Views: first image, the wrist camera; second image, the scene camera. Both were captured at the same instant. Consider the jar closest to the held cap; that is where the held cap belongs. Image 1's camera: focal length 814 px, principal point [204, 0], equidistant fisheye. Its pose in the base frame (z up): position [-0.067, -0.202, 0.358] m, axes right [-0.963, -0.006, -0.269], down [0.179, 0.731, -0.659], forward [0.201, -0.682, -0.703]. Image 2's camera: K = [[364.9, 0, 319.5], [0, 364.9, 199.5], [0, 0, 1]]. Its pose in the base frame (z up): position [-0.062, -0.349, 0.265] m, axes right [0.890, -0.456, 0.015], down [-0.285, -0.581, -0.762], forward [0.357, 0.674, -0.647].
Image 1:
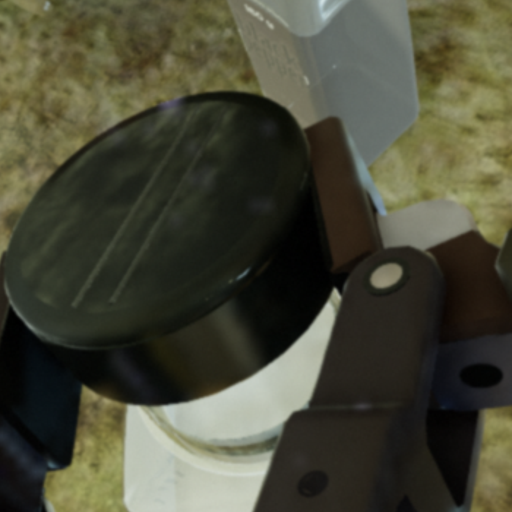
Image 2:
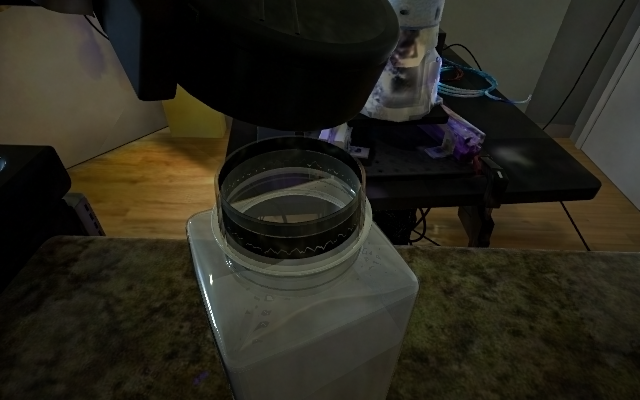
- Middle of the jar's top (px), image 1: [228, 336]
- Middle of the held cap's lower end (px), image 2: [269, 56]
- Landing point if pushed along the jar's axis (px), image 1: [246, 341]
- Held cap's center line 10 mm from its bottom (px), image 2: [278, 19]
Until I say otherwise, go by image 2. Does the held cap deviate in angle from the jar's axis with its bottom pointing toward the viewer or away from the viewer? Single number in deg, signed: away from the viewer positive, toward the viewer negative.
+14
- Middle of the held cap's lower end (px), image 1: [197, 274]
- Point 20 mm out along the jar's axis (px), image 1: [202, 303]
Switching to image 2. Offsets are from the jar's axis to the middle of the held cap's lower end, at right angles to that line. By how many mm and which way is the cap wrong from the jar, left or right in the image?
4.1 mm left
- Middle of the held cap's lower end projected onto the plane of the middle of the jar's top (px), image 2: [278, 174]
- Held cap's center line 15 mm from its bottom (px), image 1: [156, 216]
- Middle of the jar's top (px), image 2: [290, 173]
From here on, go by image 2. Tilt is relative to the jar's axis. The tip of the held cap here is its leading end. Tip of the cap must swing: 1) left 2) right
2
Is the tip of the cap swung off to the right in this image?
No.
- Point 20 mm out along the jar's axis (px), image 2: [288, 117]
